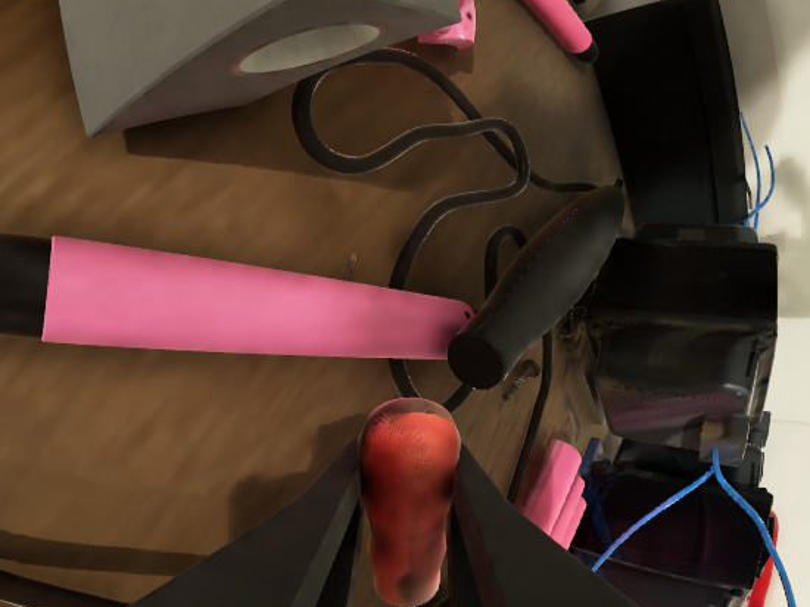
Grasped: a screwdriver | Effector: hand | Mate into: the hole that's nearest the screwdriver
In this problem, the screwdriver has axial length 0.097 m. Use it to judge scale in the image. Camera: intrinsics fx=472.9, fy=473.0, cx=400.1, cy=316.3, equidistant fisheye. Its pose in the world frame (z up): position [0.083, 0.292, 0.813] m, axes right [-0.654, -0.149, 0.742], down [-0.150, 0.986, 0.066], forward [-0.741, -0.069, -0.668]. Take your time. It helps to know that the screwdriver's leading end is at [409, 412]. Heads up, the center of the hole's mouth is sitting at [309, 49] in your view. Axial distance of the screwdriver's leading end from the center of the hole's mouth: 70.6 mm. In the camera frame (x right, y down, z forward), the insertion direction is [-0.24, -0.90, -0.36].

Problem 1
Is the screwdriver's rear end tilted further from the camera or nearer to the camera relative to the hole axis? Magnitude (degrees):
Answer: Further, 4 degrees
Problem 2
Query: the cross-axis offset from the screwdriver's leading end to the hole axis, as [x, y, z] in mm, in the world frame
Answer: [-0.2, -0.2, 0.1]
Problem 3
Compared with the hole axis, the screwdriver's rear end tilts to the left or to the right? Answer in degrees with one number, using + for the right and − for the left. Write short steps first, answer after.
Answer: Leading end at [409, 412]
50 mm back along its center line: [408, 560]
If it were straight, that would be at [453, 562]
The difference has a component of 42.7 px to the left
At about 3.78 px/mm, that's 42.7 / 3.78 = 11.3 mm
Its rear end leans asin(11.3 / 50) = 13° that way, so its leading end points to the right
Answer: -13
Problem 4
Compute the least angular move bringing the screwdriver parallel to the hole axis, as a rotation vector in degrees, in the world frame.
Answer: [10, 7, 7]
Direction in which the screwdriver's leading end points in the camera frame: [-0.01, -0.91, -0.41]
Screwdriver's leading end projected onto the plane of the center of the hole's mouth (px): [308, 49]
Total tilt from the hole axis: 14 degrees
